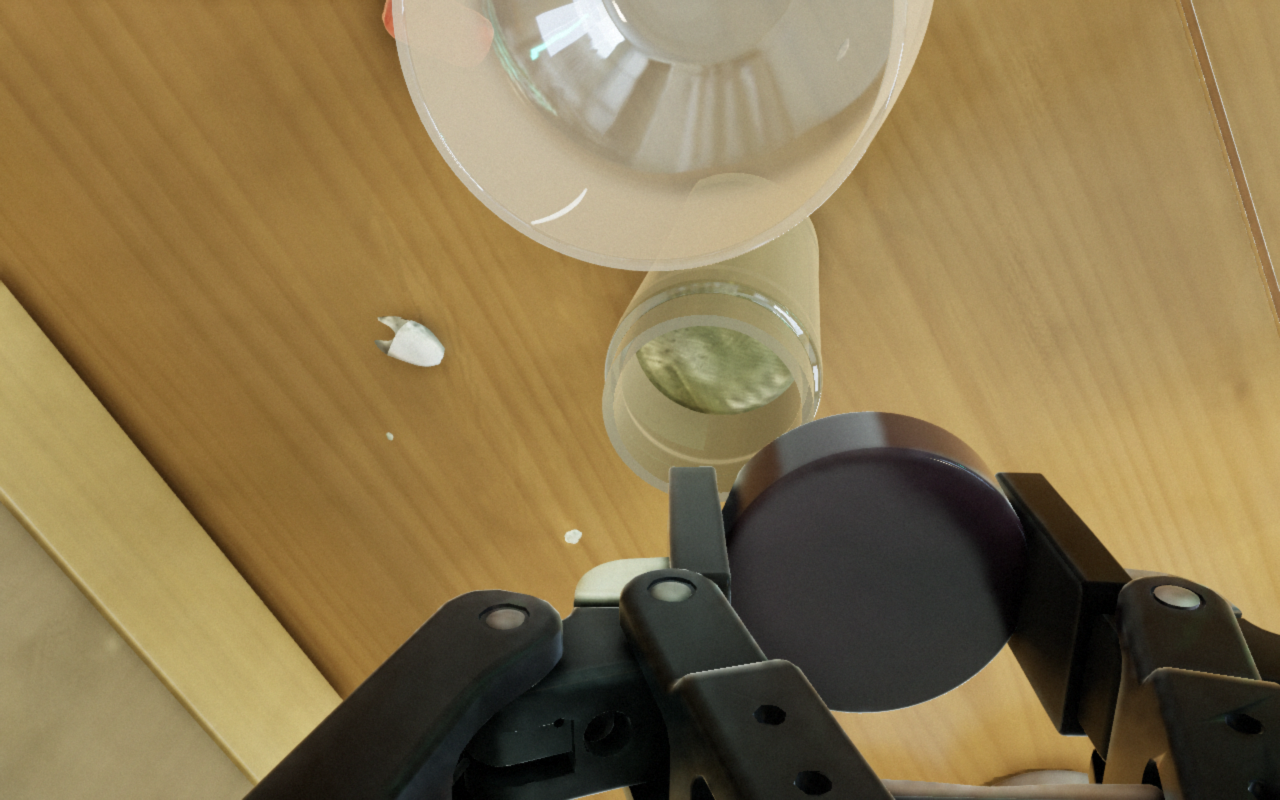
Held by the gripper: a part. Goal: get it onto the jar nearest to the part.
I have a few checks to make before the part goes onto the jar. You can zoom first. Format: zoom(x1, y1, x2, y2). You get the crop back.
zoom(480, 50, 1230, 800)
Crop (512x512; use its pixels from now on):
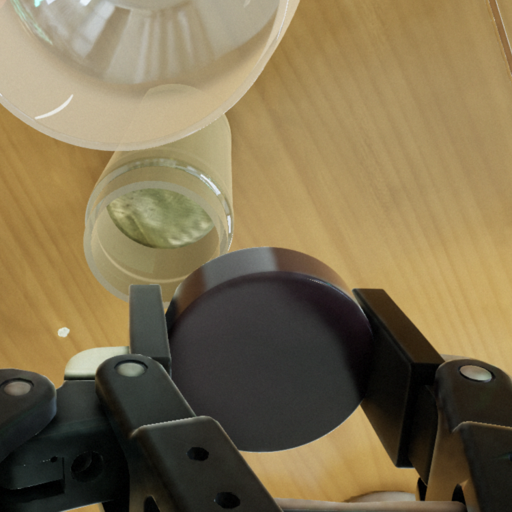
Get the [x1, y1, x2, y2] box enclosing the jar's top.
[83, 181, 227, 307]
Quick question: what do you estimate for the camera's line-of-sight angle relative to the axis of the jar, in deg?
28°
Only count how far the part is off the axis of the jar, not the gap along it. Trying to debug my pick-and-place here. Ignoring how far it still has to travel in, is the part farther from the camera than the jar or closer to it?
Farther
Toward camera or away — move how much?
1.8 mm toward the camera.
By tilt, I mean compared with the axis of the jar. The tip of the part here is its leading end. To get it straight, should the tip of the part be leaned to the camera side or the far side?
Lean it 3° to the camera side.
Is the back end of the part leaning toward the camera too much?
Yes
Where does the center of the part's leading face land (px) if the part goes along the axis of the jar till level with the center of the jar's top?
(252, 258)
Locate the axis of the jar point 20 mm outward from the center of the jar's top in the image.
(148, 286)
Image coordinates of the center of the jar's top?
(154, 247)
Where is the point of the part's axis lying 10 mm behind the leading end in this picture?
(266, 363)
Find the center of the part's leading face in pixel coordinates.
(258, 337)
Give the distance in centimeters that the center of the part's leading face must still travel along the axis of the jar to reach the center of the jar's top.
3.59 cm
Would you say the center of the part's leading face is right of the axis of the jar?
Yes
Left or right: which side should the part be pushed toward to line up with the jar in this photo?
left
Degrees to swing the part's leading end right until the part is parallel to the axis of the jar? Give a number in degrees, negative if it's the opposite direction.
7
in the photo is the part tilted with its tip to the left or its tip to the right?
left
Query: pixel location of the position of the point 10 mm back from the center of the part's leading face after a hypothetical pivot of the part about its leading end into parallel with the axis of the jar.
(260, 365)
